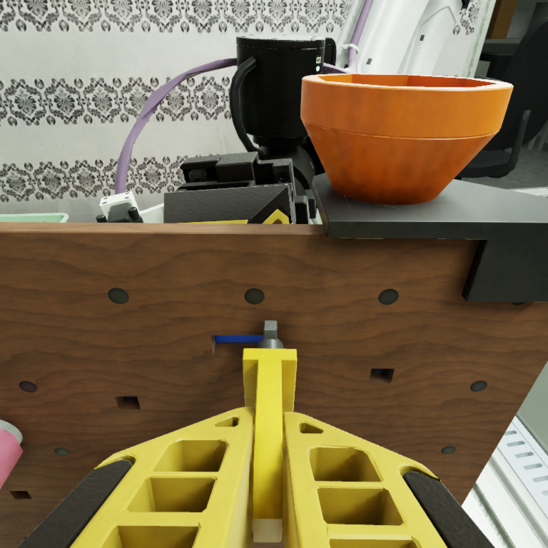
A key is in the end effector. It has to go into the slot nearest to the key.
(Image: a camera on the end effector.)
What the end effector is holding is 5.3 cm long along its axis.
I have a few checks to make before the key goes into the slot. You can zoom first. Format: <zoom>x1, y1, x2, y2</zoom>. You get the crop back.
<zoom>110, 218, 440, 548</zoom>
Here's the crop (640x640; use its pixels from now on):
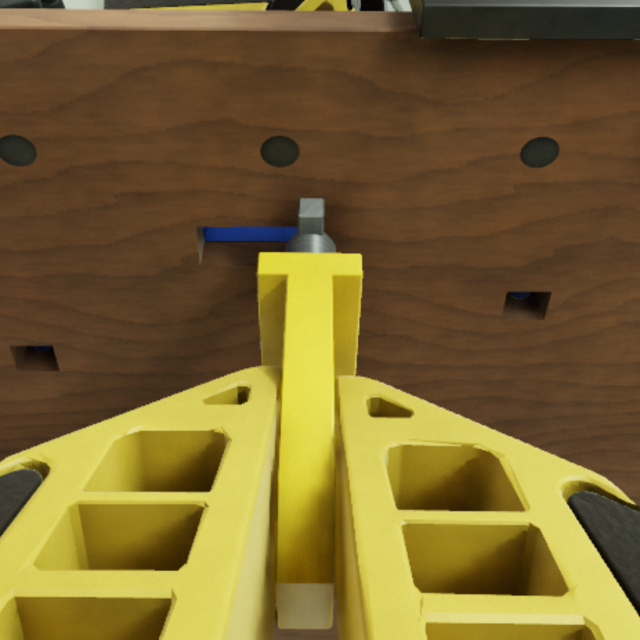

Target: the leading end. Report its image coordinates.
(310, 233)

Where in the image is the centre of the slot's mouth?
(251, 246)

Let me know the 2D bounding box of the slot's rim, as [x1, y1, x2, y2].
[196, 226, 305, 265]

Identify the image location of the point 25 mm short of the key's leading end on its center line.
(308, 369)

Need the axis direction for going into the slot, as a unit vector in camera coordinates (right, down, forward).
[-0.01, -0.55, 0.83]

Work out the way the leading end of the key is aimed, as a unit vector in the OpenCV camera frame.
[0.00, -0.60, 0.80]

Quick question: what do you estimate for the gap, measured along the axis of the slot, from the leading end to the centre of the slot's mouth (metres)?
0.0021

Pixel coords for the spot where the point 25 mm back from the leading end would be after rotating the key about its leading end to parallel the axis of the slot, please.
(311, 363)

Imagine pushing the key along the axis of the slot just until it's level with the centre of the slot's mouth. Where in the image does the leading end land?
(310, 224)

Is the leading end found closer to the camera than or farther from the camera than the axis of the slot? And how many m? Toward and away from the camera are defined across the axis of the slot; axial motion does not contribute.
0.0055 m closer

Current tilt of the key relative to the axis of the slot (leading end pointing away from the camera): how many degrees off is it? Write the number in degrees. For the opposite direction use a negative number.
-3

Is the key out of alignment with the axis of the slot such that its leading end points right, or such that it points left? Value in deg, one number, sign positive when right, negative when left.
1
